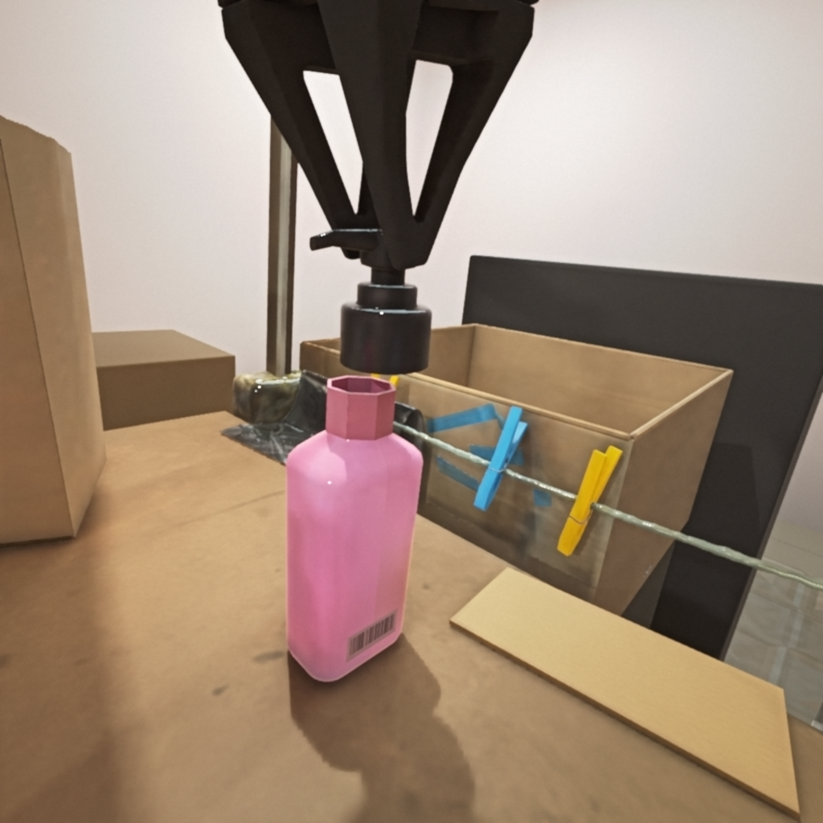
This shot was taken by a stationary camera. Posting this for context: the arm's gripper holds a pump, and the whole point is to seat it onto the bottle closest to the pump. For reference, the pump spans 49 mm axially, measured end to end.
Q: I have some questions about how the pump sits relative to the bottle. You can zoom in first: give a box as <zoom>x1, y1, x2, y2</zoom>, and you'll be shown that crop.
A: <zoom>250, 160, 500, 410</zoom>
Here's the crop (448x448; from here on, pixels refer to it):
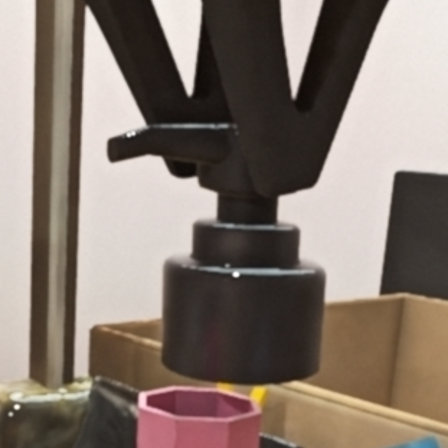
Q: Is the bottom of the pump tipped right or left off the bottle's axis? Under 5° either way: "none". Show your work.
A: Bottom at [241, 361]
30 mm back along its center line: [246, 223]
If it were straight, that would be at [251, 223]
The difference has a component of 5.2 px left
At about 4.75 px/mm, that's 5.2 / 4.75 = 1.1 mm
Its top leans asin(1.1 / 30) = 2° that way, so its bottom points right
So: none
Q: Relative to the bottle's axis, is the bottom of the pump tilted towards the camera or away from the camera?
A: away
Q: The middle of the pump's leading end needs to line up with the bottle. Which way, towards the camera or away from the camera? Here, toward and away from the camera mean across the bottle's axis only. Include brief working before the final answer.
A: Bottom at [241, 361], bottle at [199, 402]
Gap along the axis ≈ 11.7 mm
Pushed straight on, it lands at [237, 412]
Its miss has a component of 6.4 px towards the camera
Scale that way ≈ 1.16 px/mm
Offset = 6.4 / 1.16 = 5.5 mm
So: away
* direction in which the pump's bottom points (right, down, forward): [-0.06, 0.93, 0.37]
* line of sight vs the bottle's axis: 75°
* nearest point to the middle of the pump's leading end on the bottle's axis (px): [203, 353]
